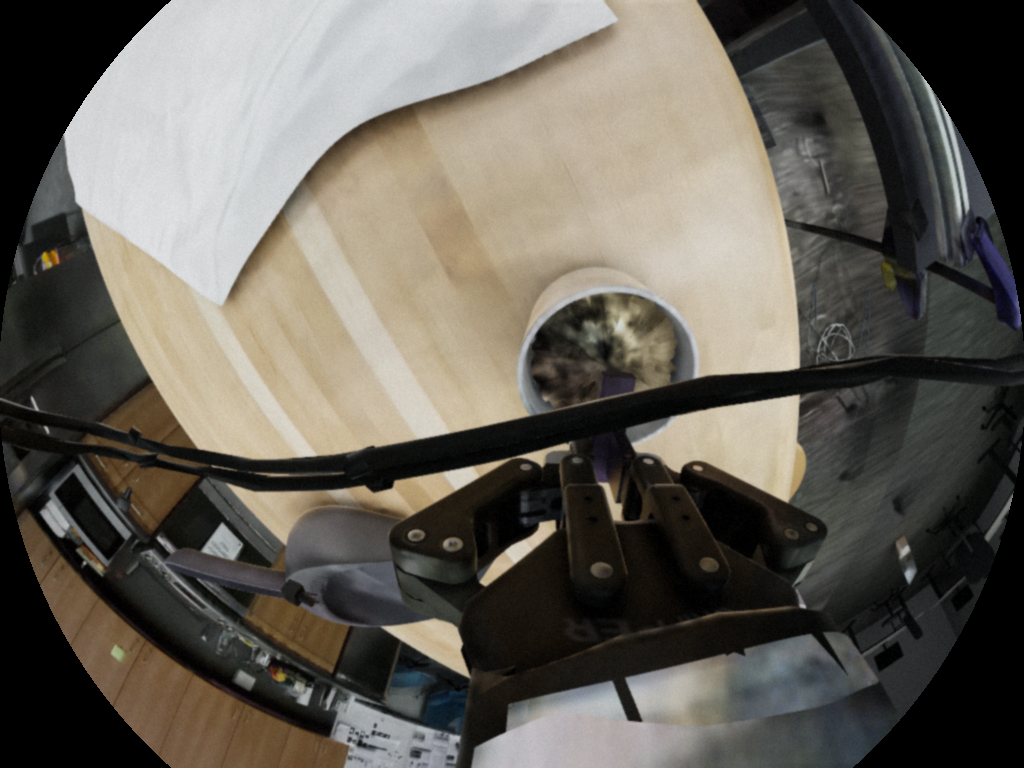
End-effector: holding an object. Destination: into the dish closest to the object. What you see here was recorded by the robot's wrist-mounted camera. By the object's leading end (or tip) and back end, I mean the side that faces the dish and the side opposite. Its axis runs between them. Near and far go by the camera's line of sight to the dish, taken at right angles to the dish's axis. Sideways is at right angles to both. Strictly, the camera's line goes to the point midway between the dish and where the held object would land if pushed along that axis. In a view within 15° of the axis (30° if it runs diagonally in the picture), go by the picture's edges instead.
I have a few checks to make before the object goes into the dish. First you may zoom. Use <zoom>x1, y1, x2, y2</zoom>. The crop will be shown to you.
<zoom>440, 220, 770, 550</zoom>
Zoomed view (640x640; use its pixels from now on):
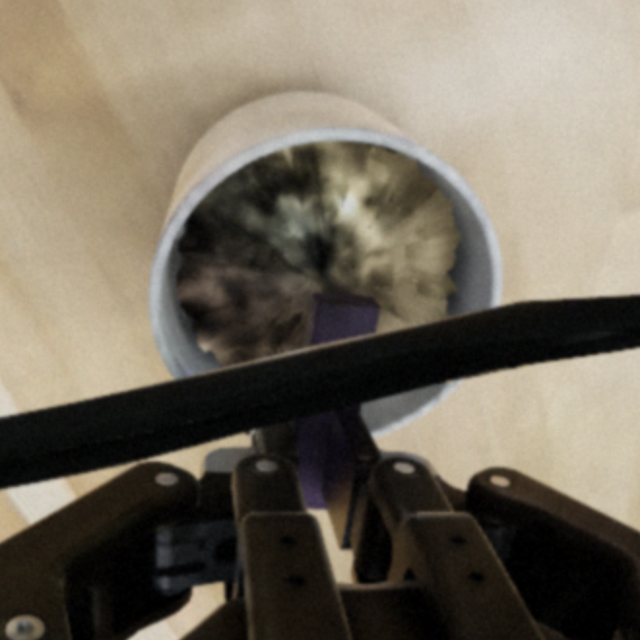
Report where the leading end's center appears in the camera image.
(325, 400)
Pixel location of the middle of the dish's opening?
(332, 308)
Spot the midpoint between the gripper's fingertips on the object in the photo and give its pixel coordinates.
(297, 428)
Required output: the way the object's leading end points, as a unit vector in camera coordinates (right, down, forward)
[0.09, -0.37, 0.93]
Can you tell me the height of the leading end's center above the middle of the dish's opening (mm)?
5 mm
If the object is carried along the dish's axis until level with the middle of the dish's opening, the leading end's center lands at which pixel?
(322, 387)
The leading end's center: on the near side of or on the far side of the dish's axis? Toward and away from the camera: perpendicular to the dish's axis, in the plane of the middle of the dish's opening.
far side
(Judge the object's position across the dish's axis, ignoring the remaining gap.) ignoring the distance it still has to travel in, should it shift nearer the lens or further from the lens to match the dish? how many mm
nearer the lens, 21 mm
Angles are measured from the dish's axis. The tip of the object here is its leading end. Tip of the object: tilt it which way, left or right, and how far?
2° to the right
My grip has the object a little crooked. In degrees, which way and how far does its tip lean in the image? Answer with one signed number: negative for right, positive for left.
2°
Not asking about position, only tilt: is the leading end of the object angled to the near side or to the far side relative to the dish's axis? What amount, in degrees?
far side, 7°
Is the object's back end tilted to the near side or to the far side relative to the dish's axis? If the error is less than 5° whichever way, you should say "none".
near side
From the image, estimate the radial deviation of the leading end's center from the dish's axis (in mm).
22 mm
